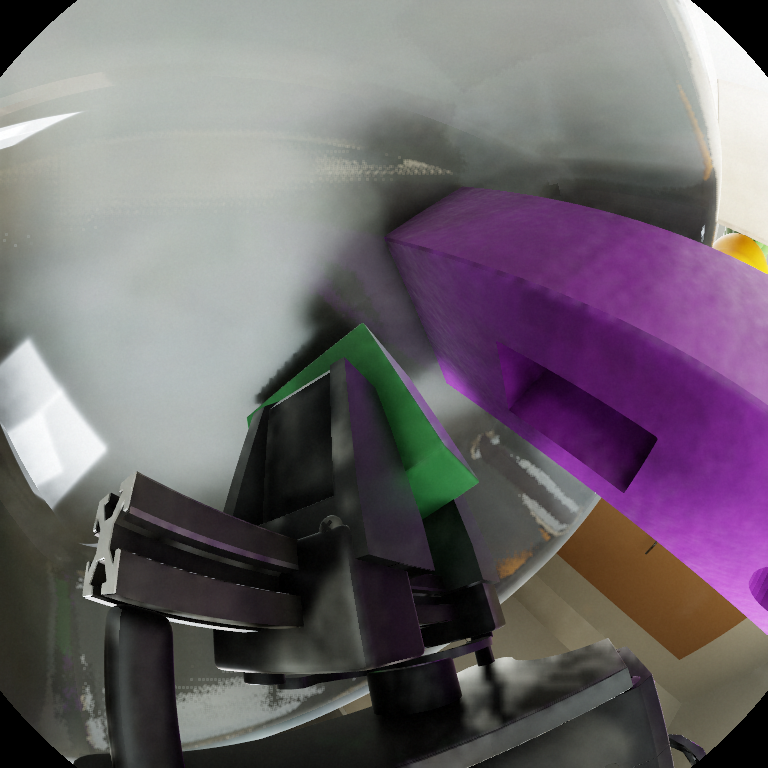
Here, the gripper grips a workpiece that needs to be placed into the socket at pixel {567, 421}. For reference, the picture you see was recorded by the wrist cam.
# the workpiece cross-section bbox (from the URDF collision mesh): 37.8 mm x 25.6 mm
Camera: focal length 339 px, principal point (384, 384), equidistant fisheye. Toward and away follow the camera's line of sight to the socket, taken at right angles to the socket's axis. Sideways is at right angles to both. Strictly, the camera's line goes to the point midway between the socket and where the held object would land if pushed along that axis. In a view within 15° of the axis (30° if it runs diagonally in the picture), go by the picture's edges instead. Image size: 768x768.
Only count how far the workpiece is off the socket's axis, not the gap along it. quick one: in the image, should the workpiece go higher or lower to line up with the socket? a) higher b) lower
b

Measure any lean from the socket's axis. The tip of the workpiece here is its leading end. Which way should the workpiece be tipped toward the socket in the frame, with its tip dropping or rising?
rising

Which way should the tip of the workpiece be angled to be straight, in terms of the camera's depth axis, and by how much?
Away from the camera, 13°

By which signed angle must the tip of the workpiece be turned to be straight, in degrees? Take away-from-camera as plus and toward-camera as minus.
+13°
